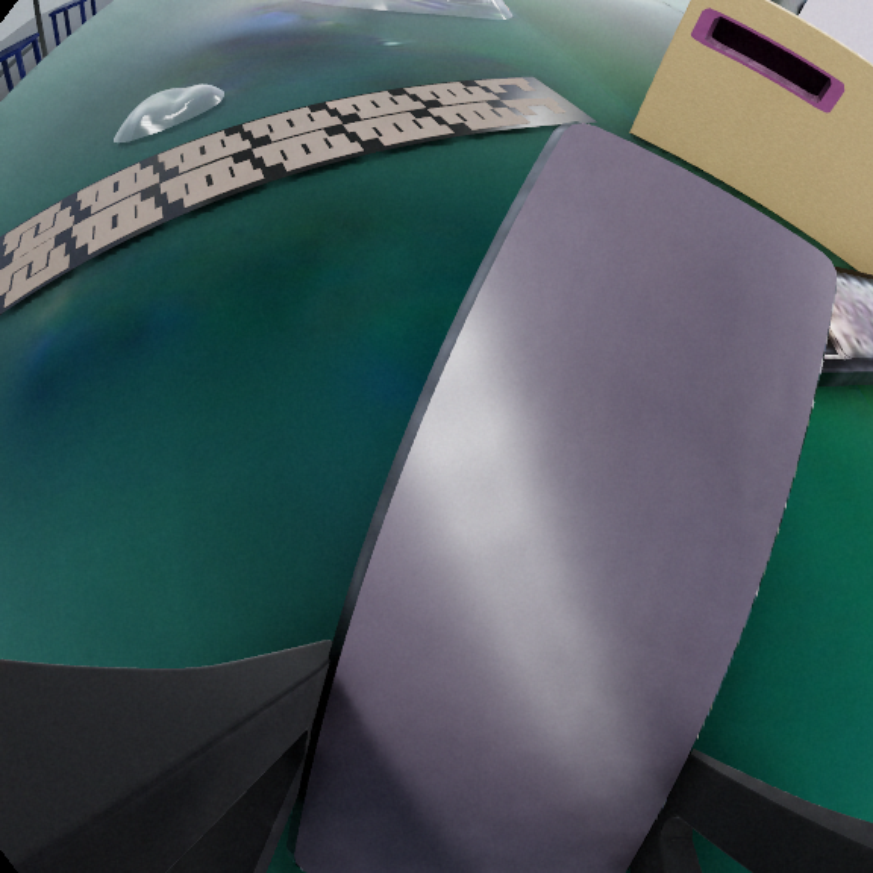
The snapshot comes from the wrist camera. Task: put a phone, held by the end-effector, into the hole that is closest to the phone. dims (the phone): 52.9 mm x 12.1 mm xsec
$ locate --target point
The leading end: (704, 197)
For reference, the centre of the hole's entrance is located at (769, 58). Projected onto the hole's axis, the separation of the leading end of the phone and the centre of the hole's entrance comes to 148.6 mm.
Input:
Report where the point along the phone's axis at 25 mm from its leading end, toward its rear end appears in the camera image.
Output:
(662, 323)

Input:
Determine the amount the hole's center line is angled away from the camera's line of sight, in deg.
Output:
7

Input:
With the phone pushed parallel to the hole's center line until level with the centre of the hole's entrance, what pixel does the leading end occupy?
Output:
(763, 73)

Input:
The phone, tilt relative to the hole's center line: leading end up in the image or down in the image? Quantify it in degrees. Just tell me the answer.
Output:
25° up

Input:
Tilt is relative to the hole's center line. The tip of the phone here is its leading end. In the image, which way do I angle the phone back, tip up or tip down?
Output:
Tip down

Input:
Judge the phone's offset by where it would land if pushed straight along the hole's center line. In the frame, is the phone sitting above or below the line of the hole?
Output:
Below

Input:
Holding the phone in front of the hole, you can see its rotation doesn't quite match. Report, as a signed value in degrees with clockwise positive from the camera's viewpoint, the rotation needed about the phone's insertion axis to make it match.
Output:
-5 degrees

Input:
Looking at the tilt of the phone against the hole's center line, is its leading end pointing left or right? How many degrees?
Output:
1° right
